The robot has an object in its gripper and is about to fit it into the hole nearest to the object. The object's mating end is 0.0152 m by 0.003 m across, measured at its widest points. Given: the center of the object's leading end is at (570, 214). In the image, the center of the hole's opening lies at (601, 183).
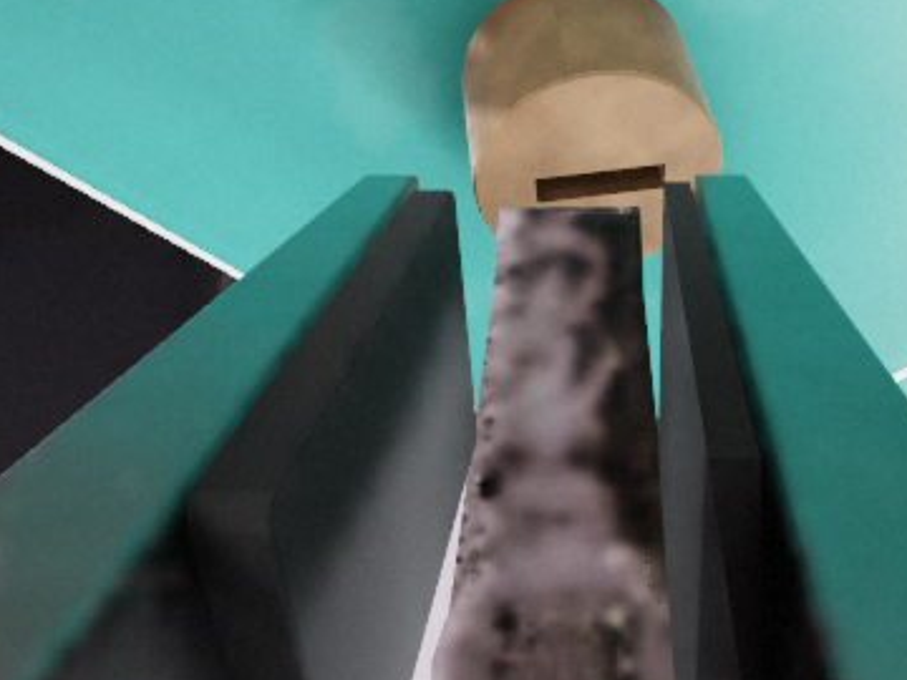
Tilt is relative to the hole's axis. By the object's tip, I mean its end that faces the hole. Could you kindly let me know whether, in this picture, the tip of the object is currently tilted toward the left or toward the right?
The tip is tilted toward the right.
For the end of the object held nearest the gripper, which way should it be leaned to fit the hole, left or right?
right
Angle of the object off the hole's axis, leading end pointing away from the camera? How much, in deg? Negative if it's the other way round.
-6
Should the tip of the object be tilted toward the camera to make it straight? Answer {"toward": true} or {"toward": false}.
{"toward": false}
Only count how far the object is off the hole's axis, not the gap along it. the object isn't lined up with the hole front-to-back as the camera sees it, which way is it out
forward, toward the camera
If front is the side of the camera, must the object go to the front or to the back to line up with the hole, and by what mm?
To the back, 9.7 mm.
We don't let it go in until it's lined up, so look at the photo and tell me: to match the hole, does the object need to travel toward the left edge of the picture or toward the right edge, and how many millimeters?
Toward the right edge, 4.1 mm
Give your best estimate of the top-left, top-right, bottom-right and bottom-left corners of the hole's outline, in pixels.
(534, 179), (665, 163), (664, 187), (537, 203)
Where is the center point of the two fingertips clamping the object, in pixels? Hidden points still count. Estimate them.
(561, 320)
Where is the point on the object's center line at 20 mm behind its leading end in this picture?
(567, 382)
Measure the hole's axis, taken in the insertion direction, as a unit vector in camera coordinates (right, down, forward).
[-0.18, -0.80, 0.57]
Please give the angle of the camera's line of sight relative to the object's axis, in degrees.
50
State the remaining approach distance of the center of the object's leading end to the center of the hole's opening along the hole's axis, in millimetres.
14.6 mm
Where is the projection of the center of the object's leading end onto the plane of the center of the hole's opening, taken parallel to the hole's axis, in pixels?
(553, 127)
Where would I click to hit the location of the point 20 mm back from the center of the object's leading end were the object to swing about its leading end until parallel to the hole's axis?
(601, 365)
